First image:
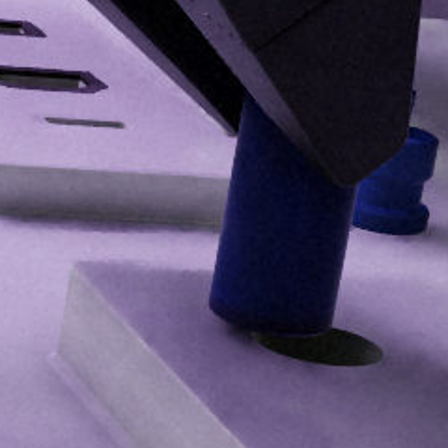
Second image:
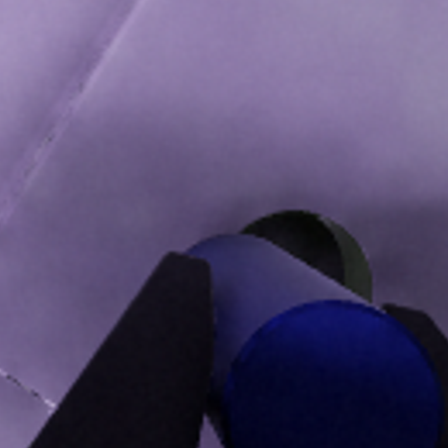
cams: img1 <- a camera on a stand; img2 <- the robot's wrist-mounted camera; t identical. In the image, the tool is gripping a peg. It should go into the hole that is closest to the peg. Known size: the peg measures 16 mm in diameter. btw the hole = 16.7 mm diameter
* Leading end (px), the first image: (269, 317)
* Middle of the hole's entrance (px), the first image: (317, 343)
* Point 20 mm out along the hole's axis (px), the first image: (344, 193)
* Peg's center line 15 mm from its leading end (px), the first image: (289, 205)
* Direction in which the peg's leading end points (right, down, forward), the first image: [-0.14, 0.94, 0.30]
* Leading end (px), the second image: (233, 308)
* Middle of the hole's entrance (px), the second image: (294, 289)
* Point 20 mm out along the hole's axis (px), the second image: (333, 319)
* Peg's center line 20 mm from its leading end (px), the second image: (265, 341)
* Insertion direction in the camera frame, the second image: [-0.03, 0.02, 1.00]
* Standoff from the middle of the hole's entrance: 2 mm
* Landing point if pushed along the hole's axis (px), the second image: (231, 306)
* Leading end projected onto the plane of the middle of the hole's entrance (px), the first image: (267, 328)

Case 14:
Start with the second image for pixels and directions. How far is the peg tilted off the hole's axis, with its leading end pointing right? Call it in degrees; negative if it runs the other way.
-1

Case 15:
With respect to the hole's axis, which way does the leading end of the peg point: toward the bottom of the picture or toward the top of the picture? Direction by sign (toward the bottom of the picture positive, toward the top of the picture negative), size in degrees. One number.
0

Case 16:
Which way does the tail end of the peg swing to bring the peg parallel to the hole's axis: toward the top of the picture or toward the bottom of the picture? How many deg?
0°

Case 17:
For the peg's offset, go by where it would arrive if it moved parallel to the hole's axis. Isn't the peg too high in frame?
No

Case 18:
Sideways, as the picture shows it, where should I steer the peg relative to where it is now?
Further right
